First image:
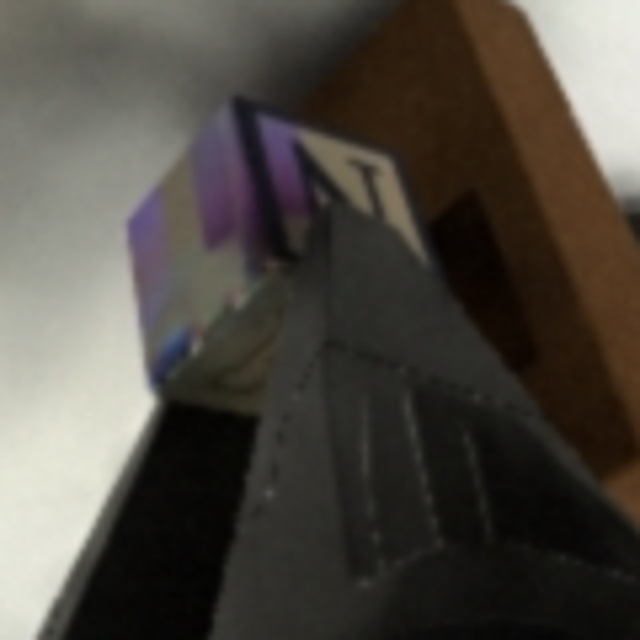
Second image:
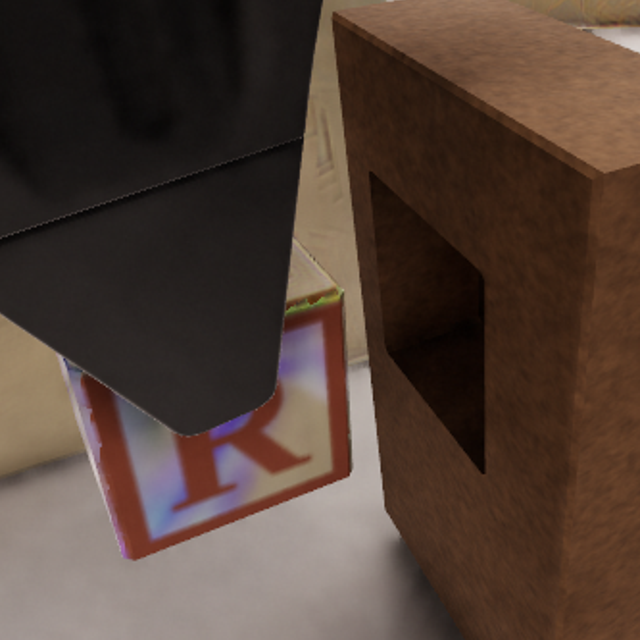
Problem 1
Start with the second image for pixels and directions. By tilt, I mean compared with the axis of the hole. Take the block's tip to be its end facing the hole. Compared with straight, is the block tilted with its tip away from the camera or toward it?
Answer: It's tilted with its tip away from the camera.
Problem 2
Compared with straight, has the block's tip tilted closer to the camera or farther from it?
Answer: Farther from the camera.
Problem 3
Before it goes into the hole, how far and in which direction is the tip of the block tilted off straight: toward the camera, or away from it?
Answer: 5° away from the camera
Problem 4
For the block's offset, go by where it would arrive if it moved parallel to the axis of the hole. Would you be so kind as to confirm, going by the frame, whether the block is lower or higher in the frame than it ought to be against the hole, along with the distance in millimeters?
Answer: Higher, 3.6 mm
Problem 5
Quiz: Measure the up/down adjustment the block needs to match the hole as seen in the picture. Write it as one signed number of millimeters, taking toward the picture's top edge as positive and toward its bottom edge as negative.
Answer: -3.6 mm
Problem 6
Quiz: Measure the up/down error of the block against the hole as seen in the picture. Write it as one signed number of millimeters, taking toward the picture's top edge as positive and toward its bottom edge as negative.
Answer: +3.6 mm
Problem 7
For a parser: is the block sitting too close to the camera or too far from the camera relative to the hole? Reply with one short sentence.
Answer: It is too far from the camera.
